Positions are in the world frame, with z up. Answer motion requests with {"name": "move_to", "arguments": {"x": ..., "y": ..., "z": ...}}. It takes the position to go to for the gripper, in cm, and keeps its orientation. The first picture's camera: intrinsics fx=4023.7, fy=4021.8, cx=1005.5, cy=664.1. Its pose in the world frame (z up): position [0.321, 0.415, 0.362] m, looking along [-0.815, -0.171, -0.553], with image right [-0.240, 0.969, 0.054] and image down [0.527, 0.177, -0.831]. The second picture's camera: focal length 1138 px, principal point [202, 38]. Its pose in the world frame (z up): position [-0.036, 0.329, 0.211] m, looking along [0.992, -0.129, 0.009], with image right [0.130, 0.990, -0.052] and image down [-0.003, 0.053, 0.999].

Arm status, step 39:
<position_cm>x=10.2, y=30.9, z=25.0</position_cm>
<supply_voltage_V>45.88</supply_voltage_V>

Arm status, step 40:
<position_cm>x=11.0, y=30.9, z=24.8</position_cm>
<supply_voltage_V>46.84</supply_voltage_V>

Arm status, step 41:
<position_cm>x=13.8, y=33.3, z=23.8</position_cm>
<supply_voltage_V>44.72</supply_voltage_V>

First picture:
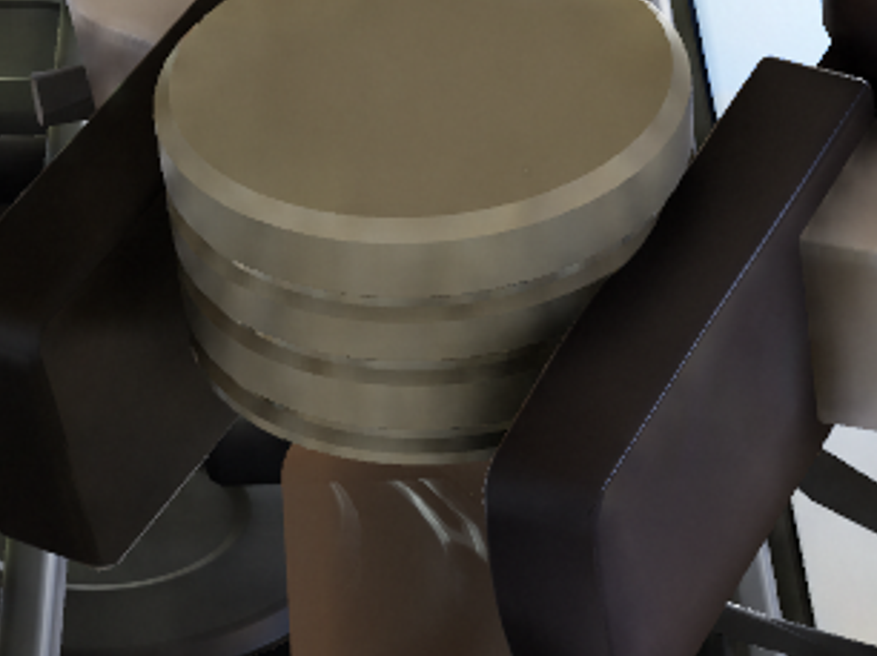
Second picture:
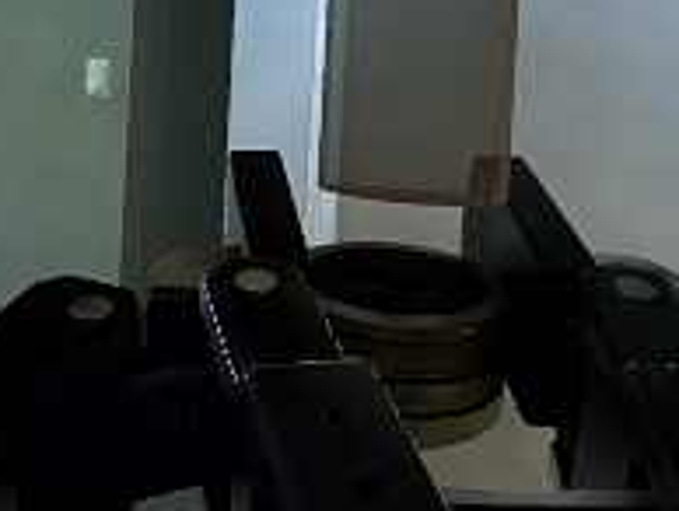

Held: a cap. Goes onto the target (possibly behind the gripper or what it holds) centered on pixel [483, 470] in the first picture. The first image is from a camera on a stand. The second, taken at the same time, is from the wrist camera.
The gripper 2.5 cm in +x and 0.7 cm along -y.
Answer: {"name": "move_to", "arguments": {"x": 16.3, "y": 32.6, "z": 23.8}}

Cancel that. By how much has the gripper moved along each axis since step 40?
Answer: x=2.8, y=2.4, z=-1.0
